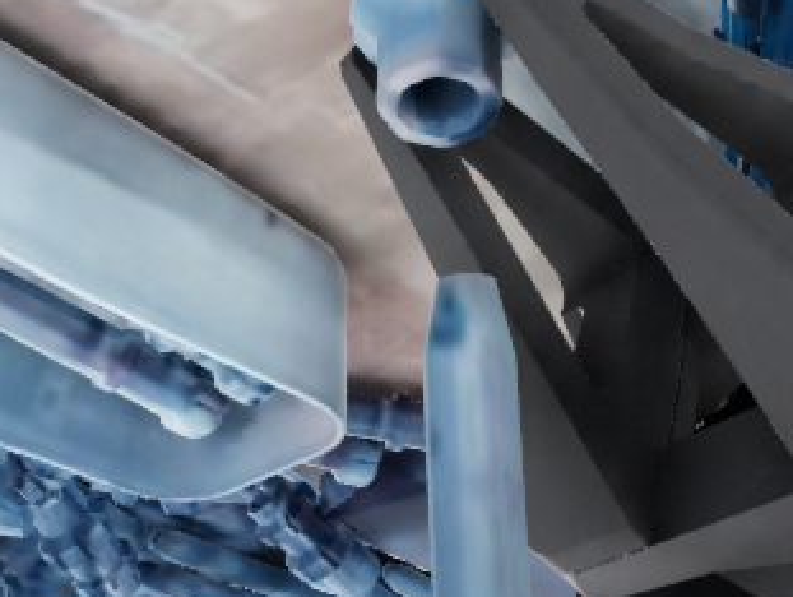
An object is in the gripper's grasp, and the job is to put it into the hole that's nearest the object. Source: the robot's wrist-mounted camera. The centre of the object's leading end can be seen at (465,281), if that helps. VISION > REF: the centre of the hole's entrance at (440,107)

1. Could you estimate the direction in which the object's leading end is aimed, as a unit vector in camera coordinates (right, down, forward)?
[-0.06, -0.99, 0.09]
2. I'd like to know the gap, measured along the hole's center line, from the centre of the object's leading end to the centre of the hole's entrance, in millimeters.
21.7 mm
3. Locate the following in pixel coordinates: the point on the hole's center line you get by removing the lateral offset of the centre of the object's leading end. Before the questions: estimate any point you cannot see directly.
(443,250)
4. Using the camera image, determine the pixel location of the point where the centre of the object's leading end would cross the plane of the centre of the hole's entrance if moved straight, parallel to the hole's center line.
(459,140)
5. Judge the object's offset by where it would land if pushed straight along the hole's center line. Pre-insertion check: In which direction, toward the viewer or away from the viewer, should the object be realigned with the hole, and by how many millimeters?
Toward the viewer, 6.0 mm
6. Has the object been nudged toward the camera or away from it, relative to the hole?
Away from it
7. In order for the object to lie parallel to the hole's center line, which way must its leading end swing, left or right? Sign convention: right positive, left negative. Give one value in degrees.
1
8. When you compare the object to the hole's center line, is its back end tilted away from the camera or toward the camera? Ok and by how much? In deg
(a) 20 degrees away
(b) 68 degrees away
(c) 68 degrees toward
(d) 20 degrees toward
a
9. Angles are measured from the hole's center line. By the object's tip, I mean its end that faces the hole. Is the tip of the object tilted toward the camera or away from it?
toward
